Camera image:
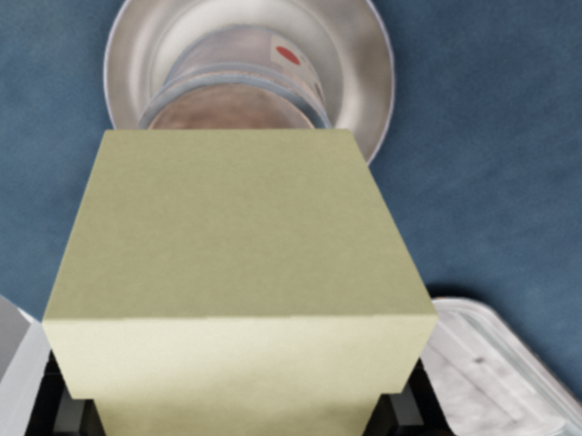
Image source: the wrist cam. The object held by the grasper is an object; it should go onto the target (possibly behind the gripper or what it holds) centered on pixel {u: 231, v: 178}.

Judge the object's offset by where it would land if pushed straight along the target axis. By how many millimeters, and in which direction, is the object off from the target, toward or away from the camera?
4.6 mm toward the camera
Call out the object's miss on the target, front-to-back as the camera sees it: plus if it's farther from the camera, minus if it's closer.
-4.6 mm
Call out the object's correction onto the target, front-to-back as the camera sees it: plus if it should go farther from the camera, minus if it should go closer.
+4.6 mm
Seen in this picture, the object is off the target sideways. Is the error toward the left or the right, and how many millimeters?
Toward the right, 0.7 mm
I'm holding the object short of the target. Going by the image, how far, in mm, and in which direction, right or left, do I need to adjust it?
0.7 mm, left
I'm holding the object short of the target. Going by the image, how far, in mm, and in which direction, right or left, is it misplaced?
0.7 mm, right
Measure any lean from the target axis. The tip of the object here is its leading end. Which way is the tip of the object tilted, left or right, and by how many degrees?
Left, 7 degrees
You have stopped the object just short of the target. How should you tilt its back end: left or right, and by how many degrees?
Left, 7°
